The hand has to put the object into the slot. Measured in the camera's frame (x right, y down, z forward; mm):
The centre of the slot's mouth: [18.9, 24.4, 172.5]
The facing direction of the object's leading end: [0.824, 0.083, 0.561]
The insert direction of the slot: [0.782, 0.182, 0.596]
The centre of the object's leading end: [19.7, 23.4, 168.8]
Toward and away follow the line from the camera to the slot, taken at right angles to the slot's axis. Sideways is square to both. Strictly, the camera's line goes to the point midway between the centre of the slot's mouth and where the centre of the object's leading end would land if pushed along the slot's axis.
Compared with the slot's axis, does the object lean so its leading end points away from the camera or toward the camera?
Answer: toward
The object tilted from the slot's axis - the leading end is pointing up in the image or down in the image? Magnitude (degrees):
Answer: up, 6°
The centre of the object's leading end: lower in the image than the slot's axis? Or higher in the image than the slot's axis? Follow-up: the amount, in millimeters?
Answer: higher, 0.7 mm
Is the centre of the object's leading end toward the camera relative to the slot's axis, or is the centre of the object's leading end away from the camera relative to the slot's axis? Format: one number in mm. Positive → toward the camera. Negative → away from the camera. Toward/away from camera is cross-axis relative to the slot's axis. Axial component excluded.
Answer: 3.4
